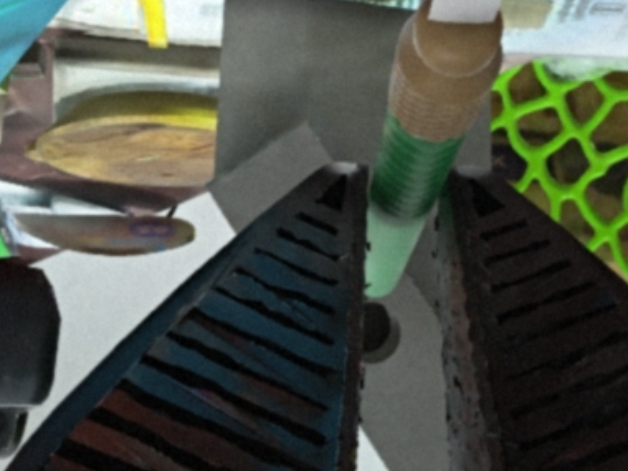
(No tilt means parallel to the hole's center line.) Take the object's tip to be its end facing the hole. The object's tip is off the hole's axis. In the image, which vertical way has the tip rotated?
Down
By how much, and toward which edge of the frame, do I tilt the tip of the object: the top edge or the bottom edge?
7° toward the top edge
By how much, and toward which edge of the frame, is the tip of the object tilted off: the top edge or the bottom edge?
7° toward the bottom edge
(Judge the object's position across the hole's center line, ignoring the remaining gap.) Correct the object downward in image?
Yes
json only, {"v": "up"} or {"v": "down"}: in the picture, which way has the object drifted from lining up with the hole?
{"v": "up"}
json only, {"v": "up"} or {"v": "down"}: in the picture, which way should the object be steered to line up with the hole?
{"v": "down"}
